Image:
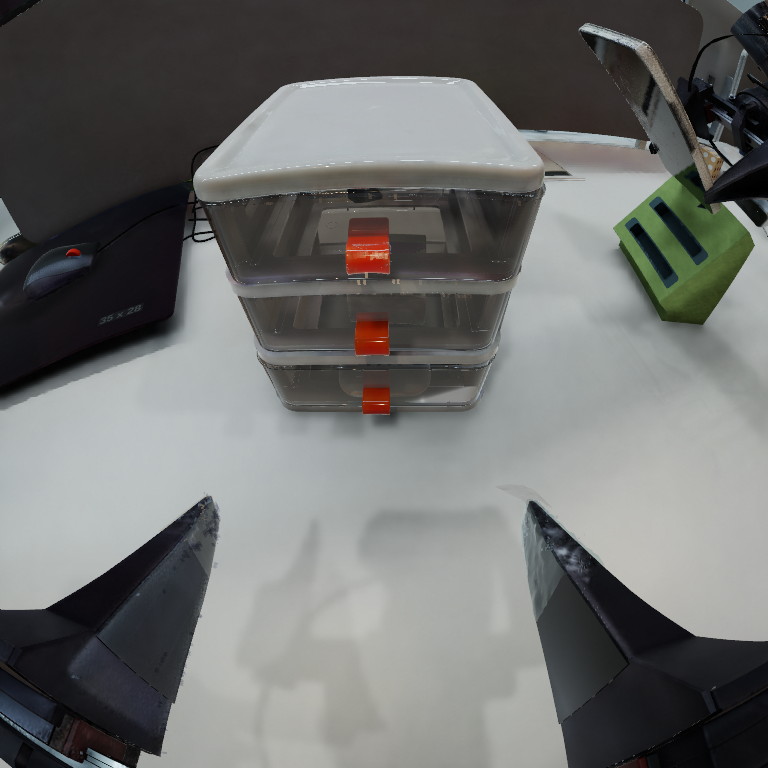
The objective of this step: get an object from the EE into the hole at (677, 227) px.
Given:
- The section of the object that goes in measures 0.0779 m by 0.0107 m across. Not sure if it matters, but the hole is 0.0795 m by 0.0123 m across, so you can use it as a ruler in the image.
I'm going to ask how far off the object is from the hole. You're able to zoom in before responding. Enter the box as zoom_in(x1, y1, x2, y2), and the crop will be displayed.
zoom_in(368, 0, 768, 400)
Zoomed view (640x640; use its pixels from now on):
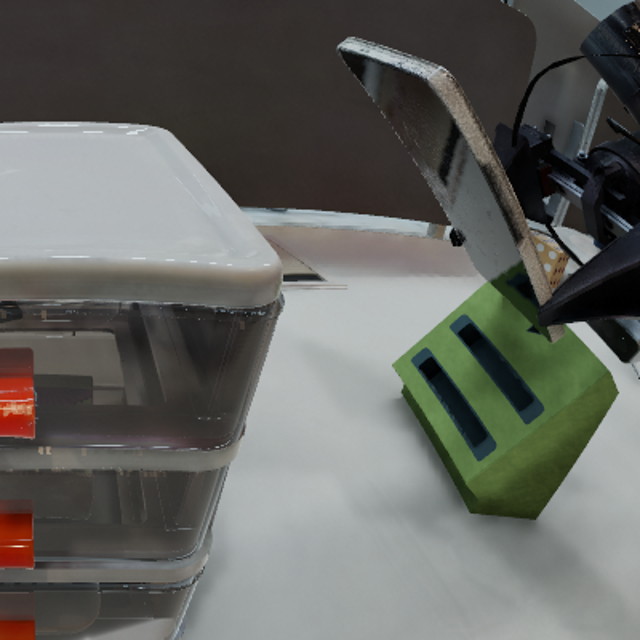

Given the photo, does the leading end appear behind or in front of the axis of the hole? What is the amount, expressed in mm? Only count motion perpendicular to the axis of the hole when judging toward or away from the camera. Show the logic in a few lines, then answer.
Leading end at x=519, y=301, hole at x=494, y=363
Gap along the axis ≈ 21.8 mm
Pushed straight in, it lands at x=534, y=326
Its miss has a component of 8.9 px away from the viewer
Scale that way ≈ 1.28 px/mm
Offset = 8.9 / 1.28 = 7.0 mm
Answer: 7.0 mm behind

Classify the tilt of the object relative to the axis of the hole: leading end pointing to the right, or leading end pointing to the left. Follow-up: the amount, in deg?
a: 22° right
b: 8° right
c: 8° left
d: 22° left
c

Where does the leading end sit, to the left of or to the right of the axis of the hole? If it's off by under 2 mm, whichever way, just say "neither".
Right

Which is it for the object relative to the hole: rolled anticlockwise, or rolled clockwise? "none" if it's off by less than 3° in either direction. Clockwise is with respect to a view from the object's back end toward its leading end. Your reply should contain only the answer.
none

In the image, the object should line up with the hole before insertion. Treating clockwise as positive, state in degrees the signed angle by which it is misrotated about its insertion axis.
-2°

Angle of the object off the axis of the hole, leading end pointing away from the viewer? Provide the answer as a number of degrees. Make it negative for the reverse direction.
6

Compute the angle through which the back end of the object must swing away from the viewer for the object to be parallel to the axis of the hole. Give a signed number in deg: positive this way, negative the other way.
6

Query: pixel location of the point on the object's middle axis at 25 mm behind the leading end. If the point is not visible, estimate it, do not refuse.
x=507, y=272

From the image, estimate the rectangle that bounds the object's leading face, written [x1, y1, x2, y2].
[478, 264, 564, 345]

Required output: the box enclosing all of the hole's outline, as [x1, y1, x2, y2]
[456, 321, 536, 412]

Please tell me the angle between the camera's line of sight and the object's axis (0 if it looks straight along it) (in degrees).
42

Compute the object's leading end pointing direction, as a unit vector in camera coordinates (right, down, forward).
[0.79, 0.27, 0.55]

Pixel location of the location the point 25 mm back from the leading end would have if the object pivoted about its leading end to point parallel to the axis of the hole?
x=500, y=272
